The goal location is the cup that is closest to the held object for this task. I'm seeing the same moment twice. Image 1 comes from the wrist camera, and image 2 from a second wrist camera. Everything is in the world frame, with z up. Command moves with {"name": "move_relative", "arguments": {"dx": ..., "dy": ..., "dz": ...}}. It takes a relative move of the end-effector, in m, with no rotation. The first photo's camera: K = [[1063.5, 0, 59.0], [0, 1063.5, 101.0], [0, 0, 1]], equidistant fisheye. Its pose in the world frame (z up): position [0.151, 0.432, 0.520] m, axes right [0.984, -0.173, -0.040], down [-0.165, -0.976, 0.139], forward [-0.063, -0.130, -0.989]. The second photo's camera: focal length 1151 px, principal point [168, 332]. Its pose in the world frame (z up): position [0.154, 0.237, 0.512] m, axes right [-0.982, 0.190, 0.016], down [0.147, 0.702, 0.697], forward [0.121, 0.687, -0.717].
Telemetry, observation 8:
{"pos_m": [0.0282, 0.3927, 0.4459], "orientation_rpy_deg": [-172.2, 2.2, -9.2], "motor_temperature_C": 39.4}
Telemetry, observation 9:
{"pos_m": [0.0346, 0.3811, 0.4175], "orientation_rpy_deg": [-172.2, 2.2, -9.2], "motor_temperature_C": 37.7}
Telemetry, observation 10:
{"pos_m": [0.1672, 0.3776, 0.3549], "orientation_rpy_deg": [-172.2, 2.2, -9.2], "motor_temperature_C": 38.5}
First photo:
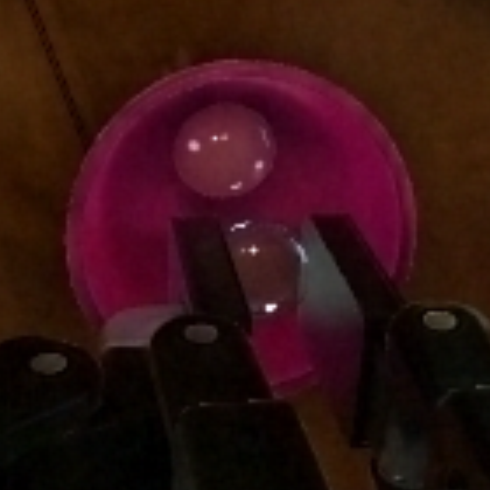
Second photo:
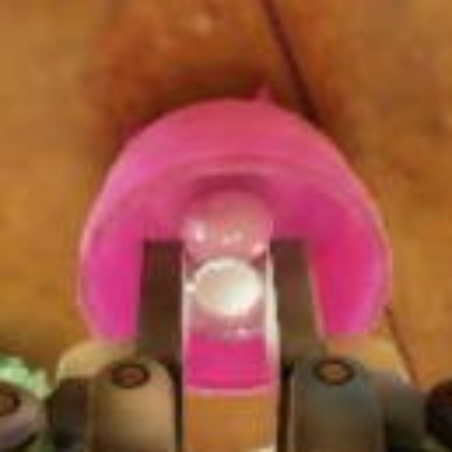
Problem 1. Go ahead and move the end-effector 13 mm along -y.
{"name": "move_relative", "arguments": {"dx": 0.0000, "dy": -0.0130, "dz": 0.0000}}
